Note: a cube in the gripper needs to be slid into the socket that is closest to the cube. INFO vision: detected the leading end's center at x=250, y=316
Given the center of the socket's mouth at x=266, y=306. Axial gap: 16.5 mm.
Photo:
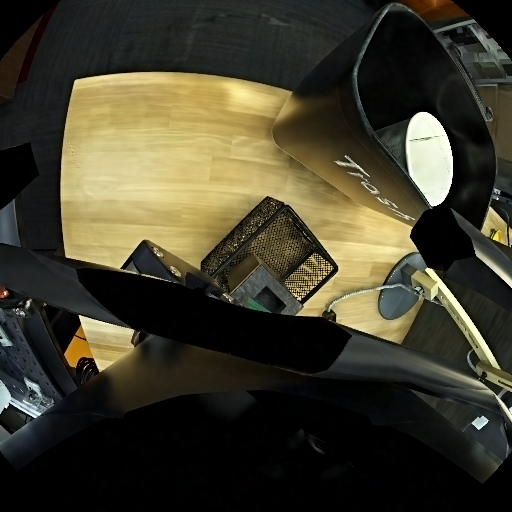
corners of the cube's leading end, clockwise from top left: x=246, y=295, x=272, y=312, x=254, y=335, x=229, y=319
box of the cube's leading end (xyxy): [229, 295, 272, 335]
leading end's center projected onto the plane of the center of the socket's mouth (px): x=250, y=311
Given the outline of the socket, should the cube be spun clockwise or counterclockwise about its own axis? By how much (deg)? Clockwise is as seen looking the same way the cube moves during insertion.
10° clockwise
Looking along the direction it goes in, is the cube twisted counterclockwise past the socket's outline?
Yes.
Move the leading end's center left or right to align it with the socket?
right
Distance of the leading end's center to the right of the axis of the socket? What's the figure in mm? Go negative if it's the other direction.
-14.0
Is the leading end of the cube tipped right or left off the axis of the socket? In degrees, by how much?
Can't tell exactly from this view: somewhere between 8° left and 32° right. I'd look again from closer, or from another side.
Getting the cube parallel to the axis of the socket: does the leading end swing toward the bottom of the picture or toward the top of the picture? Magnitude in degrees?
Unclear from this view: probably between 11° up and 28° down. I'd look again from closer, or from another side.
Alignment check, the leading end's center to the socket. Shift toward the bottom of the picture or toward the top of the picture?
up
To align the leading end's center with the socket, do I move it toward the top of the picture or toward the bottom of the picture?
up
